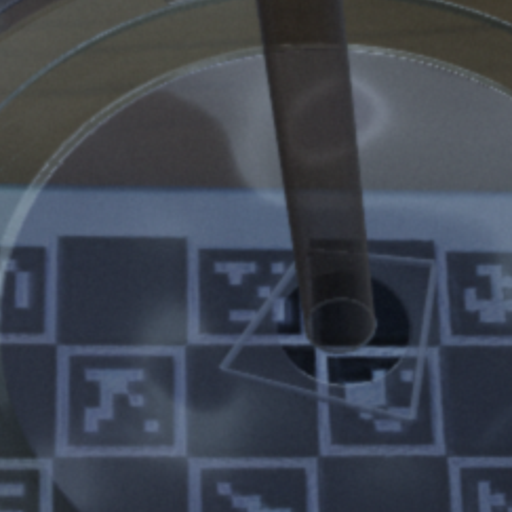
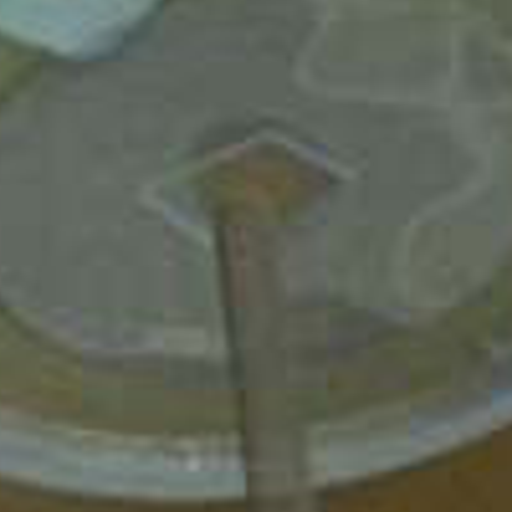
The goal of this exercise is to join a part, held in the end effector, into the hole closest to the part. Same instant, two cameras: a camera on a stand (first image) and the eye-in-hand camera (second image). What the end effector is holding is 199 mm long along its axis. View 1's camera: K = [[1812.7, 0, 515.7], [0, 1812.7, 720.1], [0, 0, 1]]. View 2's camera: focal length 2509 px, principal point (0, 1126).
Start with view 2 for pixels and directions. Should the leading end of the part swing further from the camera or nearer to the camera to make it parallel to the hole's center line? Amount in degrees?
Nearer, 10°

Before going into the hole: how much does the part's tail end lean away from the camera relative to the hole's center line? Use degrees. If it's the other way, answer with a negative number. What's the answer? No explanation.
-10

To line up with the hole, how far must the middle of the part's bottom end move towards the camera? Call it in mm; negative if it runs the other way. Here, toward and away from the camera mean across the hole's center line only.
-0.2

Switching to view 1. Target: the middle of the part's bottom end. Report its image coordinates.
(340, 326)

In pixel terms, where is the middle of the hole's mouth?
(340, 337)

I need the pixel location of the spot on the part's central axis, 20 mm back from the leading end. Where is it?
(316, 139)

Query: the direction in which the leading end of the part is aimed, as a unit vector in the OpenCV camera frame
[0.00, 0.50, 0.87]

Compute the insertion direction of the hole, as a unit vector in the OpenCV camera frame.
[-0.12, 0.37, 0.92]

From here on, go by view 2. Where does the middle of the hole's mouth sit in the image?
(240, 204)

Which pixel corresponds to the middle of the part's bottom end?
(242, 214)

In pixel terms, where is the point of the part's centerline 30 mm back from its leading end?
(271, 431)

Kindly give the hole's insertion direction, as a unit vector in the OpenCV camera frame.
[-0.07, -0.93, 0.36]

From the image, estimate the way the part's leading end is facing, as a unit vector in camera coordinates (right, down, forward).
[-0.04, -0.85, 0.52]

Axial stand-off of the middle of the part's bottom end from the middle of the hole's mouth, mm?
1.3 mm

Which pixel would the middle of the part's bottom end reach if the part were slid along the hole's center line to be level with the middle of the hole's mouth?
(241, 203)

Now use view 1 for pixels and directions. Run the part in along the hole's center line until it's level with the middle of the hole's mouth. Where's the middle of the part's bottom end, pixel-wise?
(339, 335)
